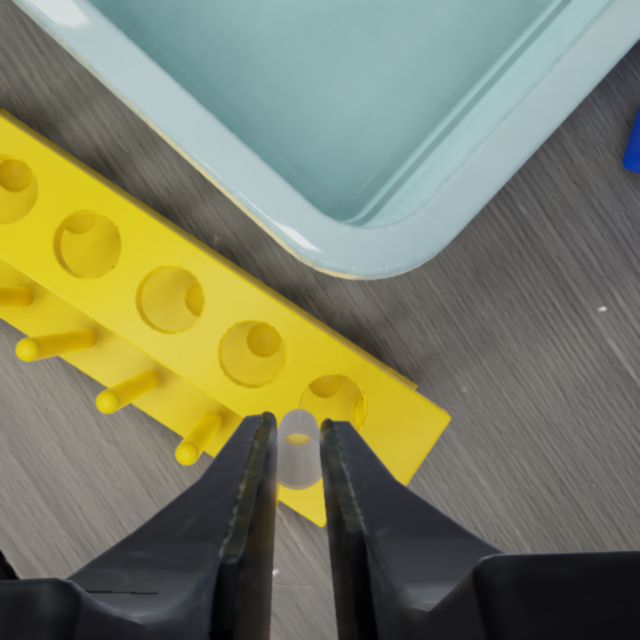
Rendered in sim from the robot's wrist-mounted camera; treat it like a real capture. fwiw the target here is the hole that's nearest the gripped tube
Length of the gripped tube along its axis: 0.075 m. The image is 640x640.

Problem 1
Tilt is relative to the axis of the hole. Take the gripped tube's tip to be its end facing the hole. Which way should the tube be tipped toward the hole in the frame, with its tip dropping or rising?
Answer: rising

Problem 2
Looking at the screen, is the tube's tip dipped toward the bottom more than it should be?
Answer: Yes

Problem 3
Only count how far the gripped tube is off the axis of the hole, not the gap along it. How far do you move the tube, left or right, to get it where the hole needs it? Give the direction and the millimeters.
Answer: 11.3 mm right

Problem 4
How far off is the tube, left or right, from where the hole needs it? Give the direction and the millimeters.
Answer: 11.3 mm left

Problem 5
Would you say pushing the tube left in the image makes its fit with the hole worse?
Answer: Yes

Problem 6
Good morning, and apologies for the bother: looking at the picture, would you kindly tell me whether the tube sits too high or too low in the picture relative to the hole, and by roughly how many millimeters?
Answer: Too low, by 3.4 mm

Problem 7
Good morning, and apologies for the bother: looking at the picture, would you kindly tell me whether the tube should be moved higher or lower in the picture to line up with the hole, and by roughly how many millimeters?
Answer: Higher, by 3.4 mm

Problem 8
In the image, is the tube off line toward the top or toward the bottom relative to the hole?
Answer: Toward the bottom
